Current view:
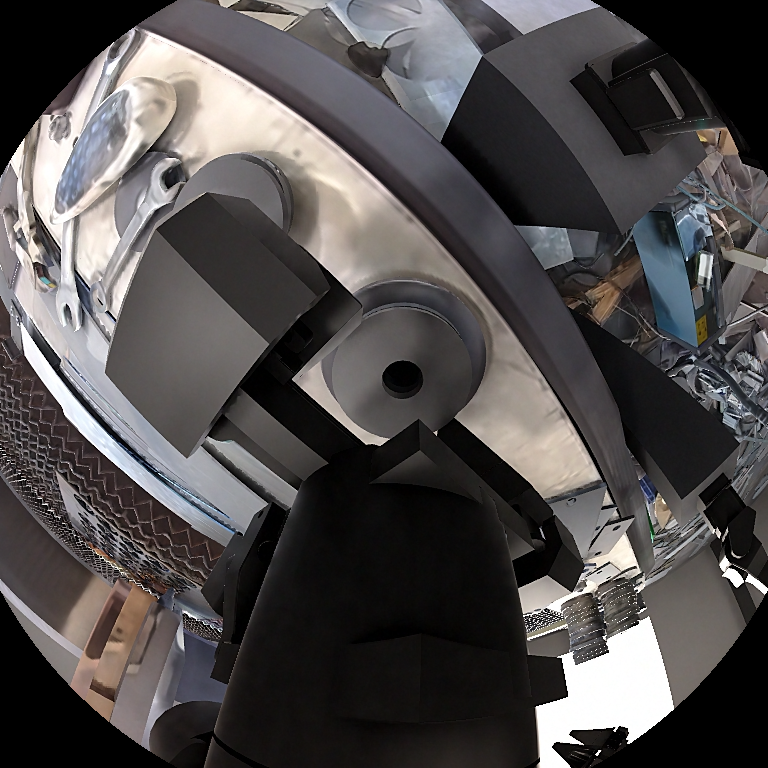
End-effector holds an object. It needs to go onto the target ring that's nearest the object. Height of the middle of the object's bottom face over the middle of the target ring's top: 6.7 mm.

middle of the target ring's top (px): (403, 370)
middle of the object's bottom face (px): (402, 374)
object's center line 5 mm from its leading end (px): (402, 378)
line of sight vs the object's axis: 22°
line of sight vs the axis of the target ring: 27°
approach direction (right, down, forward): [0.06, -0.49, 0.87]
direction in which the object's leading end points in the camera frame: [0.02, -0.40, 0.92]
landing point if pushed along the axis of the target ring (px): (402, 369)
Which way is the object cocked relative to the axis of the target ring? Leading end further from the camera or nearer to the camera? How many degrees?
further, 6°
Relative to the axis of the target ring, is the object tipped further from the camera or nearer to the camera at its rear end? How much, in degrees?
nearer, 6°
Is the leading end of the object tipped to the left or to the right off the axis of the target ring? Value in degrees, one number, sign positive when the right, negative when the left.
-2
